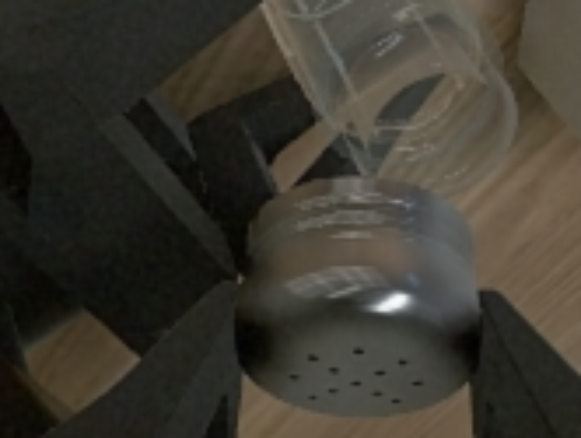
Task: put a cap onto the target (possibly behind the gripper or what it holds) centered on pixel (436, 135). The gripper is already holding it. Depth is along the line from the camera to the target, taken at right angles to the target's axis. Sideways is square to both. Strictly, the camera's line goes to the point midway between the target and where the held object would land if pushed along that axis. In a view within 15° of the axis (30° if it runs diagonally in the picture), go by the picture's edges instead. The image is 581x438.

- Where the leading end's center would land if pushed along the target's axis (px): [328, 158]
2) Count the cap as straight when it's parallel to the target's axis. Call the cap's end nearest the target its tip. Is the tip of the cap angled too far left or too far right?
Too far right
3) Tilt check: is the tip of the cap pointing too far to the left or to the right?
right
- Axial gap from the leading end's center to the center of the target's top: 22.2 mm
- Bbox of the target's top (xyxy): [354, 61, 517, 202]
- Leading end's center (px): [360, 246]
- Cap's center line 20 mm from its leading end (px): [356, 374]
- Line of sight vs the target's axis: 40.2°
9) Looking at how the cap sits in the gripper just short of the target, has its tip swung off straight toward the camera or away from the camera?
Its tip has swung 6.8° toward the camera.
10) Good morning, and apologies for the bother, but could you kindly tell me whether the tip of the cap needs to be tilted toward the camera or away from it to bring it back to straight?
Away
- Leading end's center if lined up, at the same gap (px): [484, 217]
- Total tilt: 20.3°
